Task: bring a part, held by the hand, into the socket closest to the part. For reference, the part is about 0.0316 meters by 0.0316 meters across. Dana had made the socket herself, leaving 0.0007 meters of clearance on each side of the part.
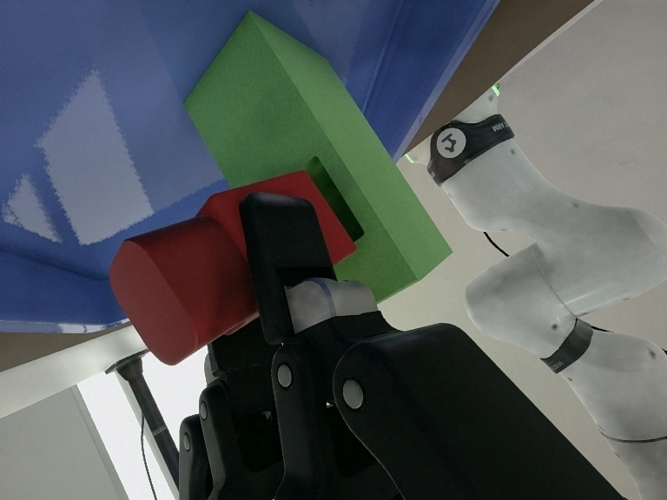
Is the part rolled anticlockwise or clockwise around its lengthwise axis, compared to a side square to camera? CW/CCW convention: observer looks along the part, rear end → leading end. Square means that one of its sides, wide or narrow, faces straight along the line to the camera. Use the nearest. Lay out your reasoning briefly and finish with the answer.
Across its leading end, its midline runs from (278, 194) to (328, 268)
Square to the camera, that would run from (283, 190) to (323, 271)
So it's rolled about 10° anticlockwise
Answer: Anticlockwise
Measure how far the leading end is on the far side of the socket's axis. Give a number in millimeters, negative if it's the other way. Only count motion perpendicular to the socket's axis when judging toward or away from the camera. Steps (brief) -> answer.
Leading end at (303, 231), socket at (307, 219)
Gap along the axis ≈ 5.5 mm
Pushed straight in, it lands at (312, 229)
Its miss has a component of 2.3 px nearer to the camera
Scale that way ≈ 2.3 px/mm
Offset = 2.3 / 2.3 = 1.0 mm
Answer: -1.0
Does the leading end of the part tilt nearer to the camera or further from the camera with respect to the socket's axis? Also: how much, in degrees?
8° nearer
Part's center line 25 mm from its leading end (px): (251, 256)
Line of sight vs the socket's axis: 33°
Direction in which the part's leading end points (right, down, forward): [0.55, -0.34, 0.76]
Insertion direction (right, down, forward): [0.48, -0.15, 0.86]
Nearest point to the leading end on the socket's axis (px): (299, 220)
